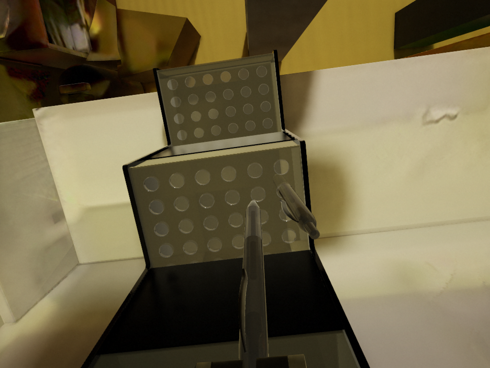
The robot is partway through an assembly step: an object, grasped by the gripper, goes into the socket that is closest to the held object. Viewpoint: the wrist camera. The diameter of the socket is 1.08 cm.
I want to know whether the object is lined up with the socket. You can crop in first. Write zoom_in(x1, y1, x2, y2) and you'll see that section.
zoom_in(190, 140, 290, 240)
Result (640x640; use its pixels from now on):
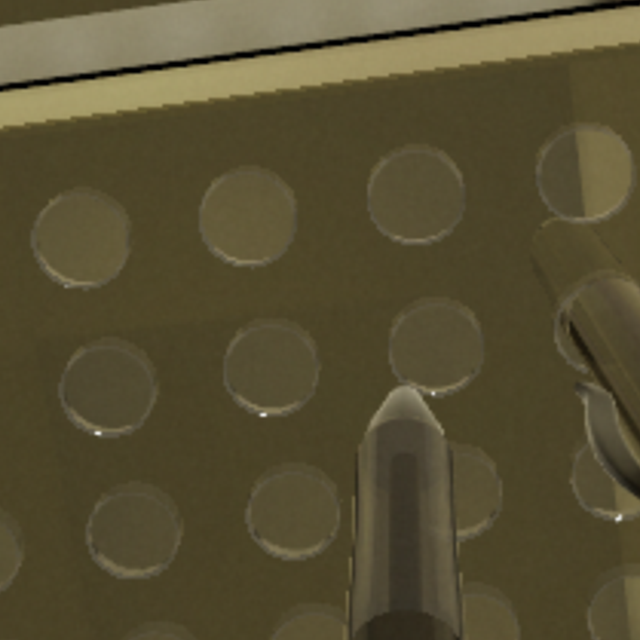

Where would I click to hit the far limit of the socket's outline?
[438, 392]

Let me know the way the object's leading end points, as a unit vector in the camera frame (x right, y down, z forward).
[0.02, -0.36, 0.93]

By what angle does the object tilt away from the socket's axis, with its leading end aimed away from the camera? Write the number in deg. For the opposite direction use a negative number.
-6

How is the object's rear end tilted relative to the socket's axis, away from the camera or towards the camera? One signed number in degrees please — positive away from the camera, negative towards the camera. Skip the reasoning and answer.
6

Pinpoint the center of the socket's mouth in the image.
[436, 350]

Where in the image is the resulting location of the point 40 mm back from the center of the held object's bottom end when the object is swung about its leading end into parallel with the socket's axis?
[407, 536]

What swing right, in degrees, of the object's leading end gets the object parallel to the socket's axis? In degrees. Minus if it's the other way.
-1

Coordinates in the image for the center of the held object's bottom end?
[404, 397]

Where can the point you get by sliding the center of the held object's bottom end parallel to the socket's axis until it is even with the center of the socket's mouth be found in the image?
[403, 355]

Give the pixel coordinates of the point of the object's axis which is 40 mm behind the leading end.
[405, 575]

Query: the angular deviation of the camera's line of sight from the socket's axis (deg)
18 deg
